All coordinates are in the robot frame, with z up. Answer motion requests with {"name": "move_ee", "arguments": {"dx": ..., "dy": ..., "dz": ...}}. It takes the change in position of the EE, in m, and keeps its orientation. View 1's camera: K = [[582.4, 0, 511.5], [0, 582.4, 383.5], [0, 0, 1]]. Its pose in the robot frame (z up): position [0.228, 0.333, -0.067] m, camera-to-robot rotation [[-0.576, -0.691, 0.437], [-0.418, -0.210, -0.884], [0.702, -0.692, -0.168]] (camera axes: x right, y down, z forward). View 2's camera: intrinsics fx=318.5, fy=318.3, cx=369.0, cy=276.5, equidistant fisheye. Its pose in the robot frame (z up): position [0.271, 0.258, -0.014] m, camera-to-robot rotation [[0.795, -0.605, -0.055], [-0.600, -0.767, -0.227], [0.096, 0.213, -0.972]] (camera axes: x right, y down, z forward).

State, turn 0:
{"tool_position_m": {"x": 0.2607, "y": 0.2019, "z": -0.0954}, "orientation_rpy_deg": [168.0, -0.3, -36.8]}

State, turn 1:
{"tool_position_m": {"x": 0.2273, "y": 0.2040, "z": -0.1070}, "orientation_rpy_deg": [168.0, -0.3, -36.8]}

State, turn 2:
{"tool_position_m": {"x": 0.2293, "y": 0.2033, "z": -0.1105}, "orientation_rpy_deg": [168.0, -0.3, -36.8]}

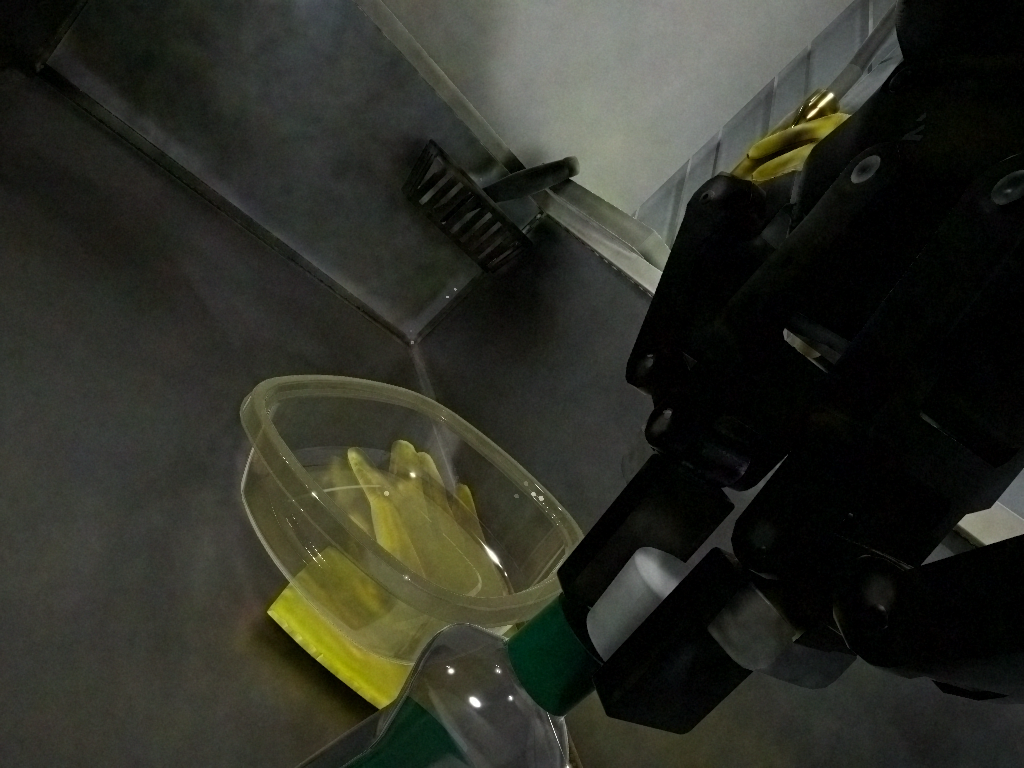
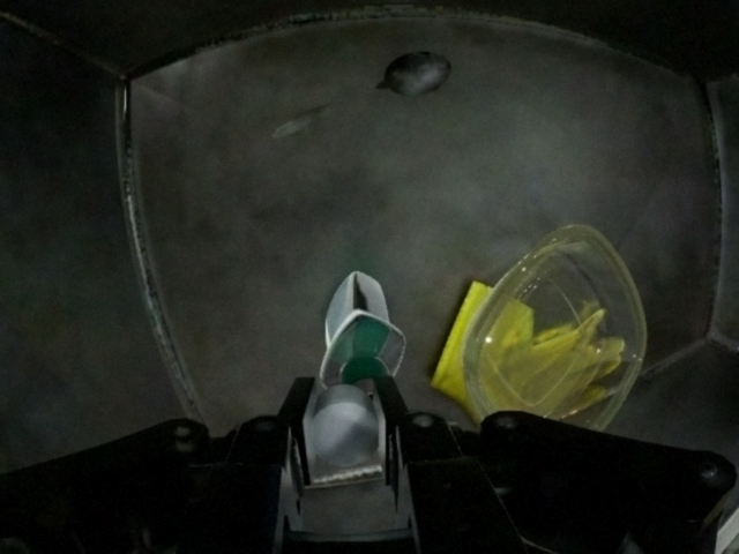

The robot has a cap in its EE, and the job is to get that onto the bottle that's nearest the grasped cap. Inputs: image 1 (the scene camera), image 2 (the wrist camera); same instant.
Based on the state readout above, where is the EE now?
{"x": 0.2293, "y": 0.2033, "z": -0.1105}

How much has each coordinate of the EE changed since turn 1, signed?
{"x": 0.0020, "y": -0.0007, "z": -0.0035}
